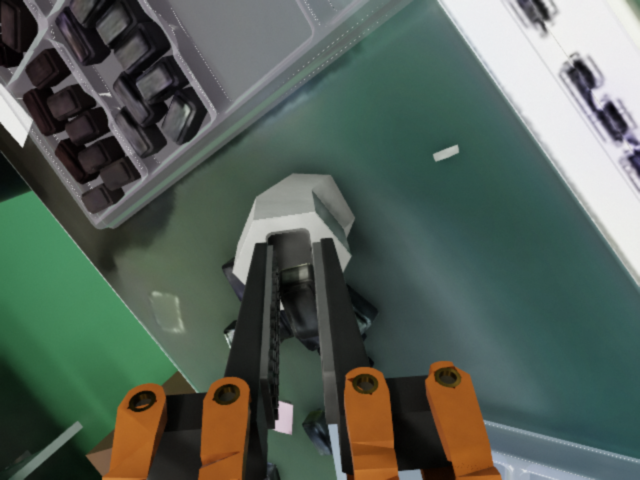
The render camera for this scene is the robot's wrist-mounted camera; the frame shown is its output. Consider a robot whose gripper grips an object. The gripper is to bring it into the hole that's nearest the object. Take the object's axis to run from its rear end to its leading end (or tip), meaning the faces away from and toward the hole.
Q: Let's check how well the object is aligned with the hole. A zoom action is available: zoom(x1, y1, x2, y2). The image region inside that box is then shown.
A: zoom(190, 190, 360, 360)
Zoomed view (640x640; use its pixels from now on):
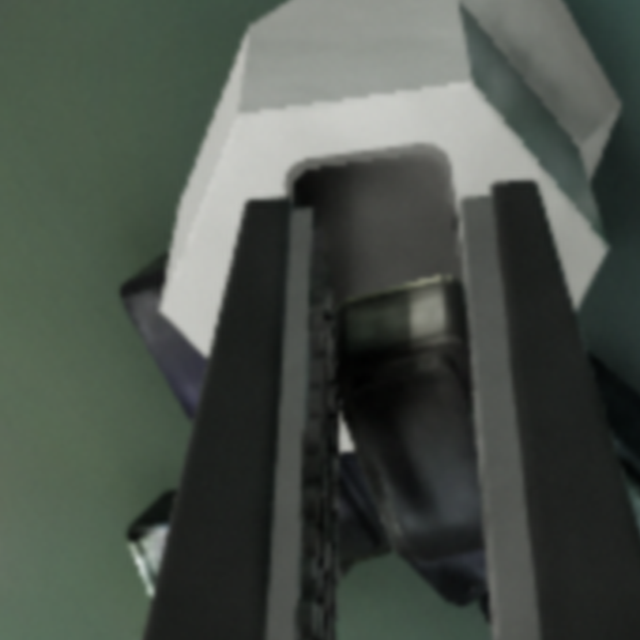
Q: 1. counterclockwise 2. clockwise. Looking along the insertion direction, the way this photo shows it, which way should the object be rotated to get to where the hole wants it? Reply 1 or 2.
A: 2
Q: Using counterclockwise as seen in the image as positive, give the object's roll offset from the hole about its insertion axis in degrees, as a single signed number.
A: 8.0
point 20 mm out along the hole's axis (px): (388, 370)
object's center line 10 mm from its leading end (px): (431, 448)
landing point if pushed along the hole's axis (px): (422, 310)
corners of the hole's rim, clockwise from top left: (287, 171), (442, 150), (475, 382), (330, 402)
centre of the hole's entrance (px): (384, 280)
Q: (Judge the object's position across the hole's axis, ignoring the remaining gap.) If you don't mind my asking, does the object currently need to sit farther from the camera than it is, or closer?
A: closer
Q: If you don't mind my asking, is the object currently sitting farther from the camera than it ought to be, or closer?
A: farther
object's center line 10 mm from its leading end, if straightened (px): (432, 438)
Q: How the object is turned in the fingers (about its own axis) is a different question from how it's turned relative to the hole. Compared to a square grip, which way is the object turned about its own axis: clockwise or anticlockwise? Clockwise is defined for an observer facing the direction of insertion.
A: anticlockwise
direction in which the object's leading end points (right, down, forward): [-0.06, -0.52, 0.85]
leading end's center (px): (428, 386)
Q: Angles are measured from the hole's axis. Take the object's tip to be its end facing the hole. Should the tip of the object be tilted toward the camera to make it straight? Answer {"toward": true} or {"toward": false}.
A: {"toward": false}
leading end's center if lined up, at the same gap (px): (387, 355)
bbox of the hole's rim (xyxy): [287, 150, 475, 402]
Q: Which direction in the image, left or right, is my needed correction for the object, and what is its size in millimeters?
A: Left, 4.0 mm
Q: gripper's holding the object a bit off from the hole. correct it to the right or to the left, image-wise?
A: to the left
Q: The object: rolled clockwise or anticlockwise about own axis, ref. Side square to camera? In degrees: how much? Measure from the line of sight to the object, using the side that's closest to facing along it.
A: 13.2 degrees anticlockwise
